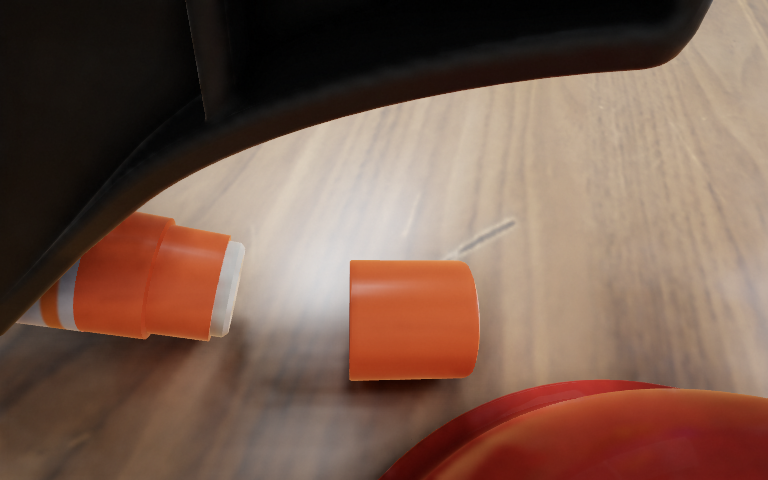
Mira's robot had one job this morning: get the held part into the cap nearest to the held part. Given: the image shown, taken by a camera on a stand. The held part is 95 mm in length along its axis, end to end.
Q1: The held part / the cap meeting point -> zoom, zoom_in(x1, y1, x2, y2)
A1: zoom_in(0, 90, 390, 480)
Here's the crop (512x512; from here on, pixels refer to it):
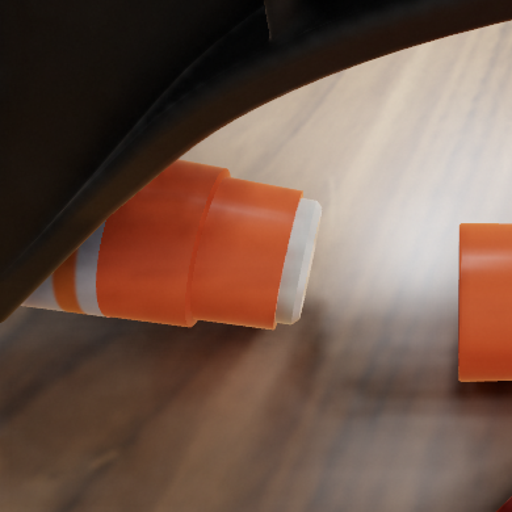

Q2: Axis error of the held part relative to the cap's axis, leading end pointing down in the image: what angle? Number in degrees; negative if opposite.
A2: 9

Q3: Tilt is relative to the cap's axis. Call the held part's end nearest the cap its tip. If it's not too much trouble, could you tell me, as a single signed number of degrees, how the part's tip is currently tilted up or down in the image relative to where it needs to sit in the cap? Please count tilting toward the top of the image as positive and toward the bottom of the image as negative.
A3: -9°

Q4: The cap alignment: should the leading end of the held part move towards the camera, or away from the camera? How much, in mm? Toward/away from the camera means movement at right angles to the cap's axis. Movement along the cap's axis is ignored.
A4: Unclear from this view: probably between 20 mm towards and 9 mm away. I'd look again from closer, or from another side.

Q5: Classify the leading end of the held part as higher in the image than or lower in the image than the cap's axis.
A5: higher

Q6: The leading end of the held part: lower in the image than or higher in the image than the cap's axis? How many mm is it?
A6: higher, 7 mm

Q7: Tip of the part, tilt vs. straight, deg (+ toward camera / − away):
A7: -12°

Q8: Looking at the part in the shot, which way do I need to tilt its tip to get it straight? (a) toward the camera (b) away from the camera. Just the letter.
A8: a

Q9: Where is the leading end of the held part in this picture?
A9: [310, 262]

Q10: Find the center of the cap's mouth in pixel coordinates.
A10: [458, 300]

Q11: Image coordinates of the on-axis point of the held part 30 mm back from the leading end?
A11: [114, 231]

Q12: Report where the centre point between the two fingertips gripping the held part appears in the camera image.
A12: [17, 240]

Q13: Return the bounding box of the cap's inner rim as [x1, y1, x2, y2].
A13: [458, 230, 459, 373]

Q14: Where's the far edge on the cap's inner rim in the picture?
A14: [458, 298]

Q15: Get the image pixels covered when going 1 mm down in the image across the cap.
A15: 6.0

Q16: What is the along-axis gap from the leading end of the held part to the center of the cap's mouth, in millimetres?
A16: 25 mm

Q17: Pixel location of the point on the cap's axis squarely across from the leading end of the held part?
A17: [307, 302]

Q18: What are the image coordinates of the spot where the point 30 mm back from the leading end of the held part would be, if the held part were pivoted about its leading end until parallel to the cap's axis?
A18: [124, 263]

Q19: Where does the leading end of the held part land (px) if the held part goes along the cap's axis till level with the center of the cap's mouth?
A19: [458, 262]
